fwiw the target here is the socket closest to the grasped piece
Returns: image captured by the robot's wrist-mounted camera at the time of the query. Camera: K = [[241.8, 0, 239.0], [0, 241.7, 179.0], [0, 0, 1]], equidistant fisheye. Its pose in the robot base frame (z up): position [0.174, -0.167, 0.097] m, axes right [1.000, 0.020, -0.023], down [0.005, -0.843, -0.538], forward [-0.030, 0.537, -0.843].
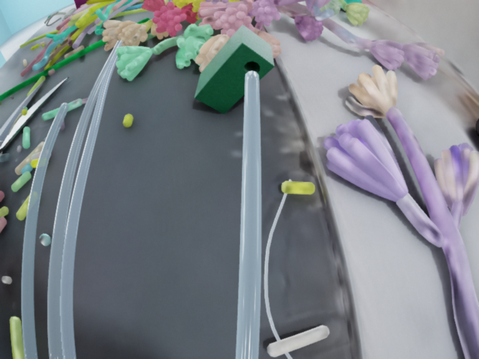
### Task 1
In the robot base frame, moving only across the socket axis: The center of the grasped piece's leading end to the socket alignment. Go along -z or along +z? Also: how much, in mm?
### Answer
0.8 mm +z

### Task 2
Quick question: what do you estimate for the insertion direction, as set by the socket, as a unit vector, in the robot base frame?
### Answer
[0.00, 1.00, 0.00]

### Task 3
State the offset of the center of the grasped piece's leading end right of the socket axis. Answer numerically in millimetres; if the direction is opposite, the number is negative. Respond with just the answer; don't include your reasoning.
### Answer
-0.2

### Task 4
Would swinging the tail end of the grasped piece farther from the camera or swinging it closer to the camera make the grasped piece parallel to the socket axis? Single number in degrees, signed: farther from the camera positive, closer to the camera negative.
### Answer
-6

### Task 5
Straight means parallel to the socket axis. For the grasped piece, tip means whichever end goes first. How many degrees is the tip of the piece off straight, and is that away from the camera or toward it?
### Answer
6°, toward the camera

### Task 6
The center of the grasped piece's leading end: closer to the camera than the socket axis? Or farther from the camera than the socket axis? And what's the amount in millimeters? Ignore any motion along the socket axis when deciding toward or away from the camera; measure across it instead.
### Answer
0.8 mm farther

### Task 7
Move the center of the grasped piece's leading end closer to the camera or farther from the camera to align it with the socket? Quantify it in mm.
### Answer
0.8 mm closer

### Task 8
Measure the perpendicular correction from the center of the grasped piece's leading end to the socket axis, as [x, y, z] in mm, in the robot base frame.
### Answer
[0.1, 0.0, 0.8]

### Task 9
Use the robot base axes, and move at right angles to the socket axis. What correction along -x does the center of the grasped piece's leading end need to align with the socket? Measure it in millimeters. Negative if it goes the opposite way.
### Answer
-0.1

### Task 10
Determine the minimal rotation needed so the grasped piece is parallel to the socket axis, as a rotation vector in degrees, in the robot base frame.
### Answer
[-6, 0, 1]

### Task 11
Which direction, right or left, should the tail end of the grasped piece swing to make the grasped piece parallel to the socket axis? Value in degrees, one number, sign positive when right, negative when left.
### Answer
1

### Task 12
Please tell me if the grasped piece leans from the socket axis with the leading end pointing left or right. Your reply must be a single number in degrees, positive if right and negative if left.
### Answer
1
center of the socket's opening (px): (252, 68)
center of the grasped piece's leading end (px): (251, 73)
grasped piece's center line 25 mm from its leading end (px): (252, 109)
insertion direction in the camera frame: [0.02, -0.84, 0.54]
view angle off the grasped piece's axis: 38°
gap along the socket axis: 3.8 mm
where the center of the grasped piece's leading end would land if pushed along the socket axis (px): (251, 69)
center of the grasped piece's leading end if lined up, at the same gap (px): (252, 72)
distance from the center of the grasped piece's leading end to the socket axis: 0.9 mm
